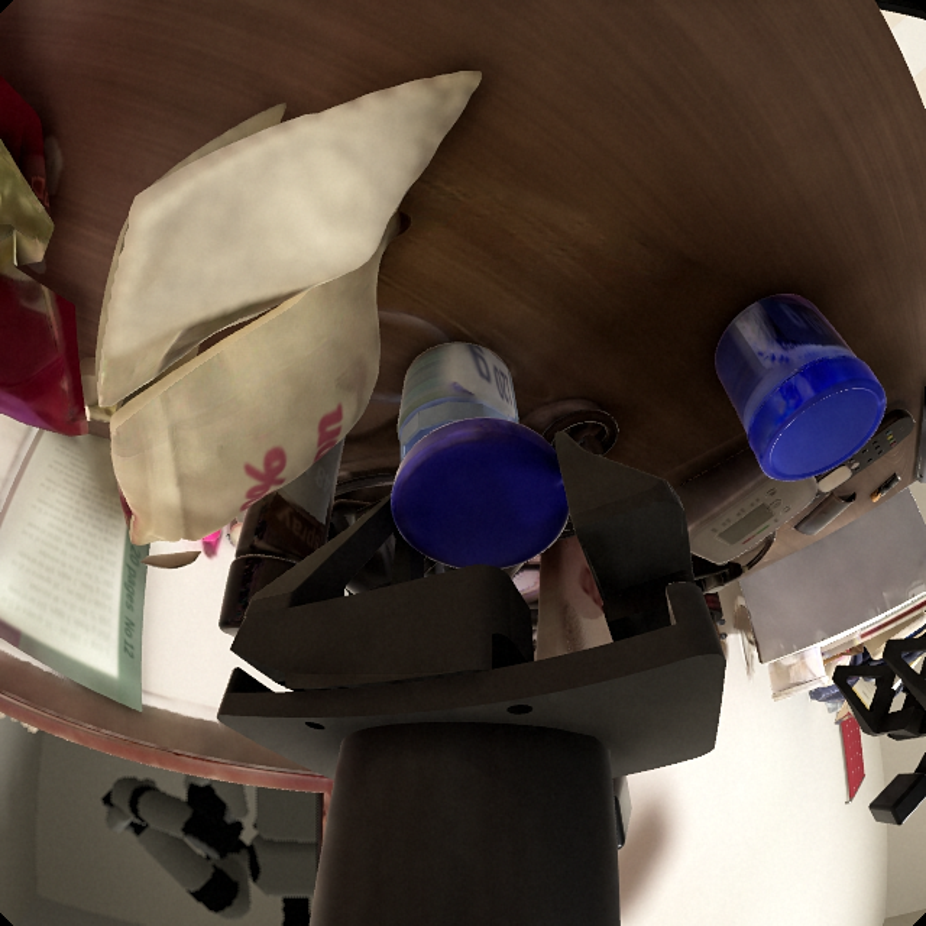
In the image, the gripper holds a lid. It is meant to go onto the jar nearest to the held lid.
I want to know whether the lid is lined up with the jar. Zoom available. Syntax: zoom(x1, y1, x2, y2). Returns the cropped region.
zoom(340, 250, 700, 610)
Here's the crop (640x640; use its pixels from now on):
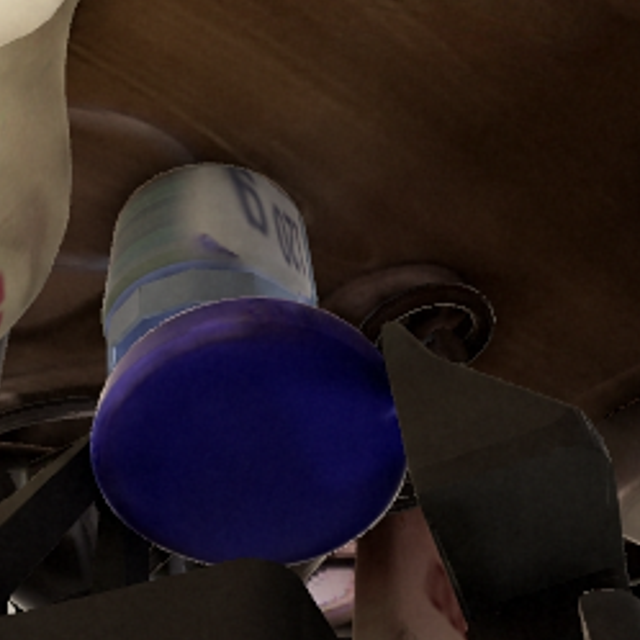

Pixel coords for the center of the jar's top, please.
(211,372)

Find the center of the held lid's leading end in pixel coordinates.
(253,423)

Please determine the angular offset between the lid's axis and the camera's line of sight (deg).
38 deg

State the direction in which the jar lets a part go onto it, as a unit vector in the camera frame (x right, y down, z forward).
[-0.01, -0.80, 0.60]

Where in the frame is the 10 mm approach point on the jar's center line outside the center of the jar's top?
(211,404)

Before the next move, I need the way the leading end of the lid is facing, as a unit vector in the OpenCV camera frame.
[0.05, -0.57, 0.82]

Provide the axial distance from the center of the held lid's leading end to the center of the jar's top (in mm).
34.8 mm

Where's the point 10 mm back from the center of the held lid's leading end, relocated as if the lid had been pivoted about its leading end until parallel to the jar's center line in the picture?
(255,468)

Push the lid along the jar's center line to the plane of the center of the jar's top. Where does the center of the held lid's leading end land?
(247,292)

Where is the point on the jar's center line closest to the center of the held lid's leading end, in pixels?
(211,495)

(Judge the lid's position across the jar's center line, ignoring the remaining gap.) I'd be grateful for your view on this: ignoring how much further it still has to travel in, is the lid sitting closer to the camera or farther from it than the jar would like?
closer

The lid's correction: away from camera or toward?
Away from the camera.

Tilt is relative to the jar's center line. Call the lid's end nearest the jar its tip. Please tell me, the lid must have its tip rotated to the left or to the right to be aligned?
To the left.

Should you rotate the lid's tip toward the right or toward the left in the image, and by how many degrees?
Toward the left, 3°

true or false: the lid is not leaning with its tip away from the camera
false

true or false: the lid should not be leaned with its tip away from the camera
true
